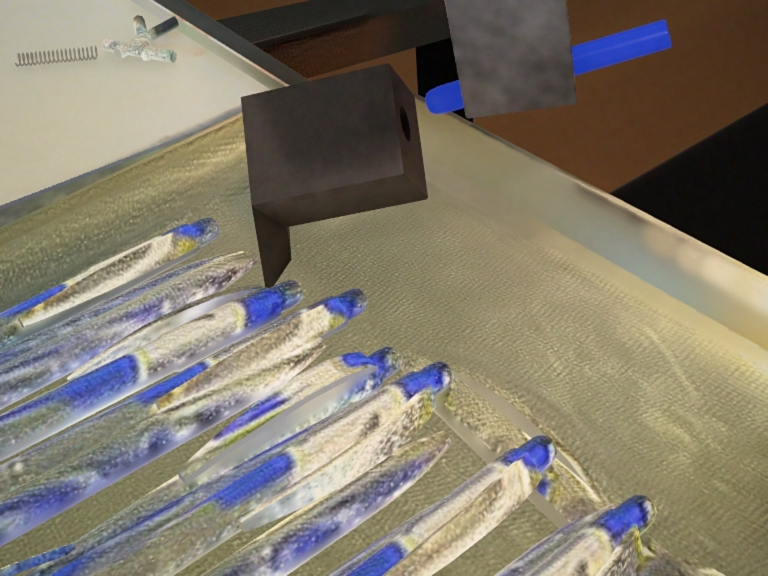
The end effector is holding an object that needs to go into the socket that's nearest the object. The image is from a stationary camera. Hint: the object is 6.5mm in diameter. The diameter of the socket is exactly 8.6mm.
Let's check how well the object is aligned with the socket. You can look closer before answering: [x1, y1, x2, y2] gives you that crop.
[370, 50, 490, 170]
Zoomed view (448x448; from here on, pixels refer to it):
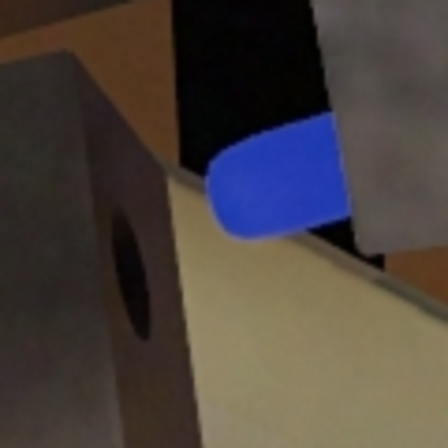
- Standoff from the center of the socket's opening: 0.006 m
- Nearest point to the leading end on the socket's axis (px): (224, 254)
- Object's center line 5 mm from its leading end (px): (290, 178)
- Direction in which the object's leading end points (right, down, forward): [-0.93, 0.23, 0.27]
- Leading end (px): (214, 201)
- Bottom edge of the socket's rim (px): (145, 342)
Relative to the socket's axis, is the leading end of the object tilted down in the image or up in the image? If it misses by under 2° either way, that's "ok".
Down
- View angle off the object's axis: 79°
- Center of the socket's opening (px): (131, 274)
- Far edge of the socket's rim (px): (145, 271)
